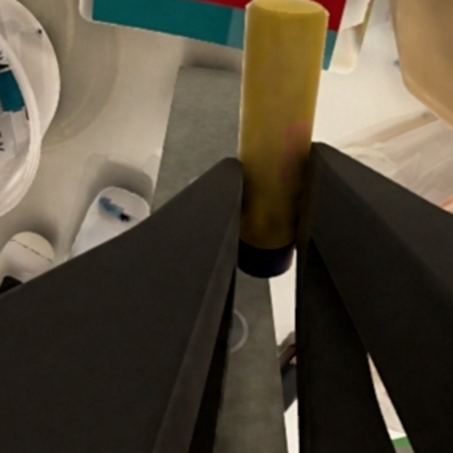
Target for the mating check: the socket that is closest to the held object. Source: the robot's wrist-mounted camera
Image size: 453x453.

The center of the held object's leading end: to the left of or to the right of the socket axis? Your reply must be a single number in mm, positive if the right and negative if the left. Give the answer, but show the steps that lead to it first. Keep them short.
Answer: Leading end at (262, 265), socket at (212, 327)
Gap along the axis ≈ 18.2 mm
Pushed straight in, it lands at (245, 335)
Its miss has a component of 33.4 px to the right
Scale that way ≈ 5.34 px/mm
Offset = 33.4 / 5.34 = 6.3 mm
Answer: 6.3

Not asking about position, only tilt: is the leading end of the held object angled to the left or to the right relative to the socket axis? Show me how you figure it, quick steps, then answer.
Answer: Leading end at (262, 265)
30 mm back along its center line: (279, 94)
If it were straight, that would be at (301, 95)
The difference has a component of 21.9 px to the left
At about 7.78 px/mm, that's 21.9 / 7.78 = 2.8 mm
Its tail end leans asin(2.8 / 30) = 5° that way, so its leading end points to the right
Answer: Right

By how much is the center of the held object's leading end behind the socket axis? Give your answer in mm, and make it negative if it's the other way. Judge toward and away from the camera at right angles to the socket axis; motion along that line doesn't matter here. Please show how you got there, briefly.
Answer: Leading end at (262, 265), socket at (212, 327)
Gap along the axis ≈ 18.2 mm
Pushed straight in, it lands at (245, 335)
Its miss has a component of 1.5 px toward the viewer
Scale that way ≈ 4.05 px/mm
Offset = 1.5 / 4.05 = 0.4 mm
Answer: -0.4

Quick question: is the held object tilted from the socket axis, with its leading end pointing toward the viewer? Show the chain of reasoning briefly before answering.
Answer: If it were straight, the held object would be seen about 48° from end-on
It's seen about 46° from end-on
Its tail end leans 48 - 46 = 2° toward the viewer, so its leading end points away from the viewer
Answer: No

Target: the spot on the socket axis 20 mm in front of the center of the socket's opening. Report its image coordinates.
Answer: (226, 248)

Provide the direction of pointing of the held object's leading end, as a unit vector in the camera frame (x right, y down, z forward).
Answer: [-0.05, 0.80, 0.60]
